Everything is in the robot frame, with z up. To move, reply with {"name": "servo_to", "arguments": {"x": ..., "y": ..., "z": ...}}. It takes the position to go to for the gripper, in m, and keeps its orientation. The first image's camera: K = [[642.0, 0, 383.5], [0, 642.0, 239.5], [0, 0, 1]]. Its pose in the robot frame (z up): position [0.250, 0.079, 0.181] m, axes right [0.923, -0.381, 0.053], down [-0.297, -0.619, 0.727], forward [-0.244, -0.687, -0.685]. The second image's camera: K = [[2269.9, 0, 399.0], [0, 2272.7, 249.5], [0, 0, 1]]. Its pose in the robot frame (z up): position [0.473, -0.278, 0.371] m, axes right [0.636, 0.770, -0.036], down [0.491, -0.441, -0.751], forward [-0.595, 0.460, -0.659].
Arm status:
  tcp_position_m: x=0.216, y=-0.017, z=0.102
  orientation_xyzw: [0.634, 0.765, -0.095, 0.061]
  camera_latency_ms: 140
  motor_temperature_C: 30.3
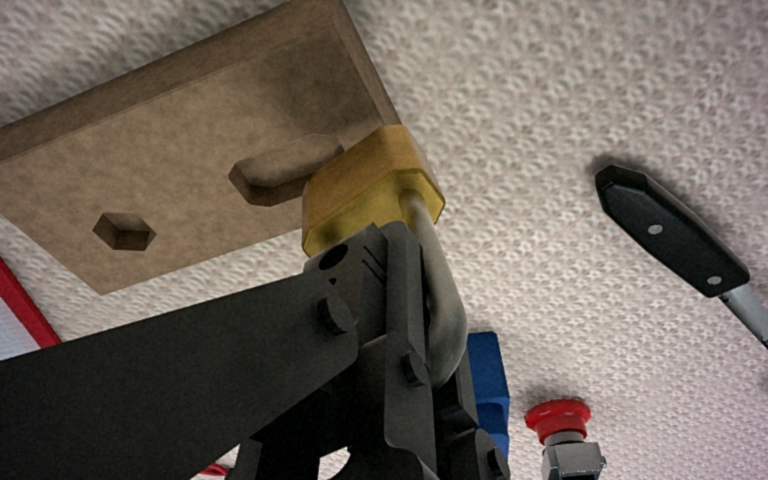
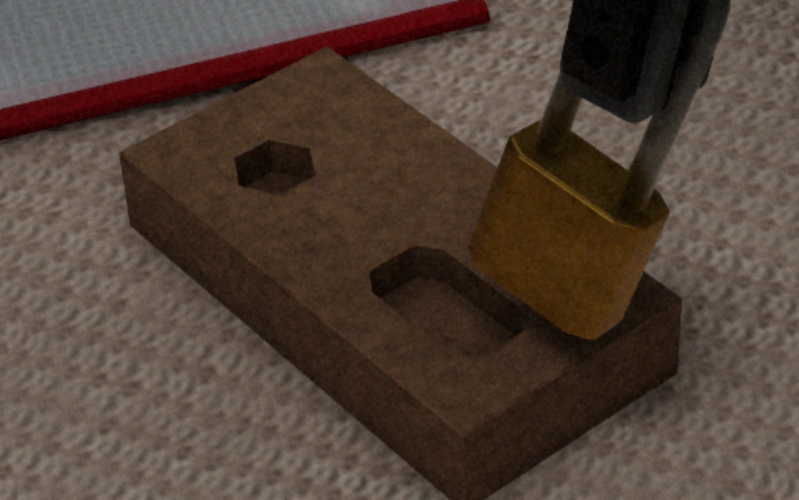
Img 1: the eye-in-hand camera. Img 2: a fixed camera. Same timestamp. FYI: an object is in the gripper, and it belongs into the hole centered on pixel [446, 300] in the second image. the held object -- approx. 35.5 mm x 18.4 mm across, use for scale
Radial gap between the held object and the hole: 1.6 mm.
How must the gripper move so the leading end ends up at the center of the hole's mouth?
{"name": "servo_to", "arguments": {"x": 0.189, "y": -0.022, "z": 0.082}}
